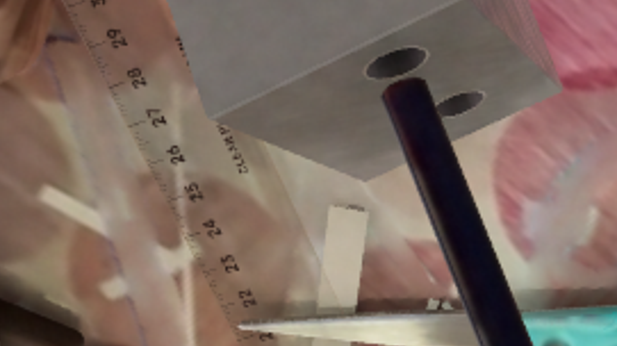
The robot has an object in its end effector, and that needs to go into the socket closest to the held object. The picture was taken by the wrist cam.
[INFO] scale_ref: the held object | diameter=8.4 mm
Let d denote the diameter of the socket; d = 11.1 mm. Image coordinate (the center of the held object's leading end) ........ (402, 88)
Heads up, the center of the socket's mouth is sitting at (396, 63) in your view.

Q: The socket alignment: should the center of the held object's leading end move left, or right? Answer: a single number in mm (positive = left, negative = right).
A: -0.4
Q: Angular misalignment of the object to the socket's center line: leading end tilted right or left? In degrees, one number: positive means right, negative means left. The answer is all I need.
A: -1
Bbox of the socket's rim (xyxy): [366, 47, 426, 79]
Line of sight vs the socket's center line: 67°
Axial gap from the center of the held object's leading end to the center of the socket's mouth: 5.8 mm
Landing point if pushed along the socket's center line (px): (391, 57)
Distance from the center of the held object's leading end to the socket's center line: 3.1 mm
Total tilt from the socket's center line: 2°
